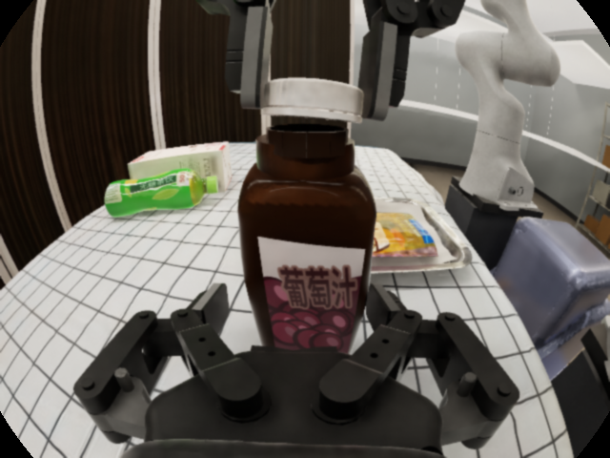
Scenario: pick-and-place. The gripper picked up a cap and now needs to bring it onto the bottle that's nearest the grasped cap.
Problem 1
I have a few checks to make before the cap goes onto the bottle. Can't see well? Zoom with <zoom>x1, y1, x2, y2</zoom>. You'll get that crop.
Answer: <zoom>210, 20, 380, 190</zoom>
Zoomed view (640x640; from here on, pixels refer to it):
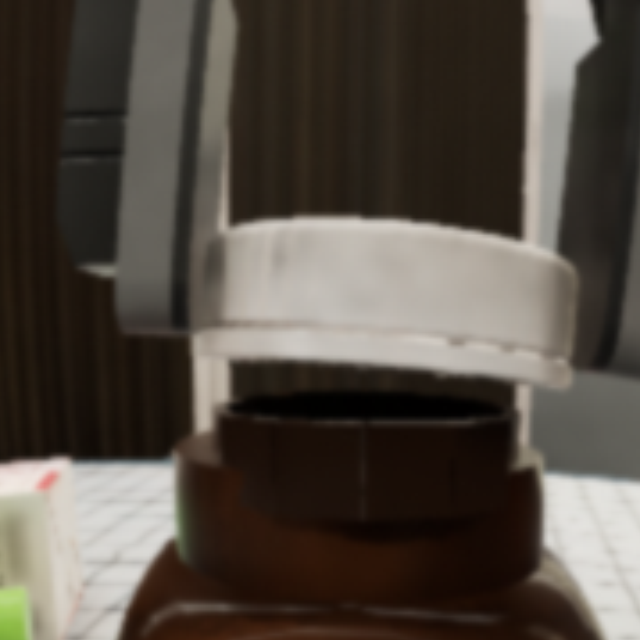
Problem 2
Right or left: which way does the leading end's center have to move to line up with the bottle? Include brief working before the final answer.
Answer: Leading end at [383, 368], bottle at [366, 404]
Gap along the axis ≈ 4.1 mm
Pushed straight on, it lands at [382, 406]
Its miss has a component of 16.1 px right
Scale that way ≈ 9.48 px/mm
Offset = 16.1 / 9.48 = 1.7 mm
Final answer: left
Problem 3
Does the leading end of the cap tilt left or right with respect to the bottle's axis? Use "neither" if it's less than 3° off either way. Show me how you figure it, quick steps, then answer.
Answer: Leading end at [383, 368]
10 mm back along its center line: [391, 275]
If it were straight, that would be at [384, 274]
The difference has a component of 6.6 px right
At about 9.8 px/mm, that's 6.6 / 9.8 = 0.7 mm
Its top leans asin(0.7 / 10) = 4° that way, so its leading end points left
Final answer: left
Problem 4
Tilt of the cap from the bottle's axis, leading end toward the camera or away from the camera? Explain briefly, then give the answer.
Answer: If it were straight, the cap would be seen about 86° from end-on
It's seen about 91° from end-on
Its top leans 91 - 86 = 5° away from the camera, so its leading end points toward the camera
Final answer: toward
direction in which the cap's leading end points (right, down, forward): [-0.08, 0.90, 0.43]
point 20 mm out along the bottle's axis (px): [368, 220]
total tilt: 6°
